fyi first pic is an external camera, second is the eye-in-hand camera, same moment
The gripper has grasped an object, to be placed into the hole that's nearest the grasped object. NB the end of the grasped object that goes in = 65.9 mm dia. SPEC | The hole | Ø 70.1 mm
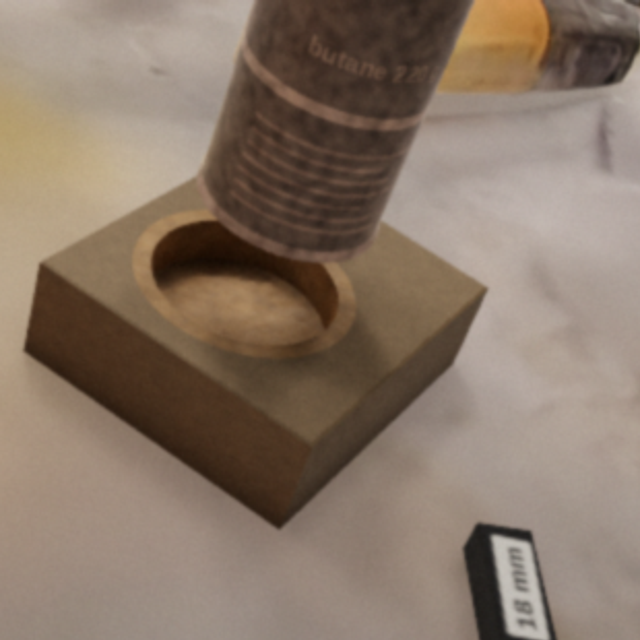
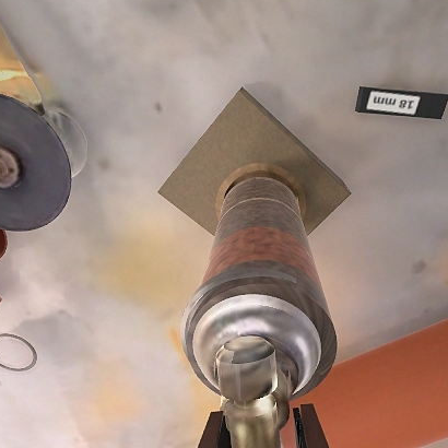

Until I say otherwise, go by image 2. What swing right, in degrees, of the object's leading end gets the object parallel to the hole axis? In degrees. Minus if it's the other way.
0
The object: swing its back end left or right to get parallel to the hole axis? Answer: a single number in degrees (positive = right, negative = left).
0
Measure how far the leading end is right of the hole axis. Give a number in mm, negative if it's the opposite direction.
-0.5
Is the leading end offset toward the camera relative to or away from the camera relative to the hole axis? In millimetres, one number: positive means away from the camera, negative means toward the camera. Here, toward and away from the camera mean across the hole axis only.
-6.1
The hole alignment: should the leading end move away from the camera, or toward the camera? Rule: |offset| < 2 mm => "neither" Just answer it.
away
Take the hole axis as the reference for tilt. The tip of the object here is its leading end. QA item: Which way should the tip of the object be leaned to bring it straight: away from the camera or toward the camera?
The tip should be leaned 2° toward the camera.
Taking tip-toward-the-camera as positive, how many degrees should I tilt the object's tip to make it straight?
2 degrees
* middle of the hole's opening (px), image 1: [246, 280]
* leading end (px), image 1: [288, 203]
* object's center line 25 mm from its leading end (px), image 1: [309, 145]
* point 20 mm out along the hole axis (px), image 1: [260, 236]
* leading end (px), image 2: [260, 215]
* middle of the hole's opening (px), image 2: [260, 207]
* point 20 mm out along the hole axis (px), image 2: [260, 215]
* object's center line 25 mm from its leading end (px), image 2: [260, 226]
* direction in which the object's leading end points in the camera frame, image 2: [0.01, -0.39, 0.92]
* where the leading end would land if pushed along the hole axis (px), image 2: [260, 201]
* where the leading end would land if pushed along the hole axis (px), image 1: [262, 281]
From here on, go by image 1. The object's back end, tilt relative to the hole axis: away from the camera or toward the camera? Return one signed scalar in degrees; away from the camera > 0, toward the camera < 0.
0
